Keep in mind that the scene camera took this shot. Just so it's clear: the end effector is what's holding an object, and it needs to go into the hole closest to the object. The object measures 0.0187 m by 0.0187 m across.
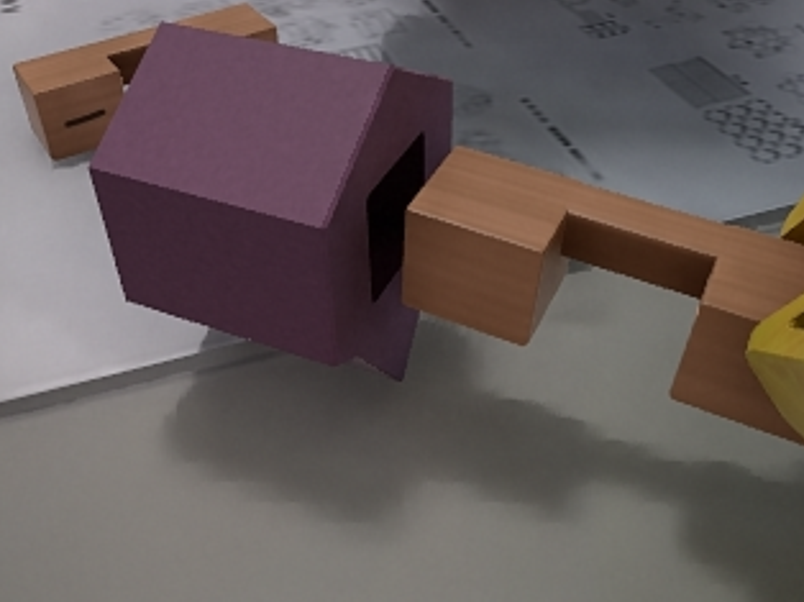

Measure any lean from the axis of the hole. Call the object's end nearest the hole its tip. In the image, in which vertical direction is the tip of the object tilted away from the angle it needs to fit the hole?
Up
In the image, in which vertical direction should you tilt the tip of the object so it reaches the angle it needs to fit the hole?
Down
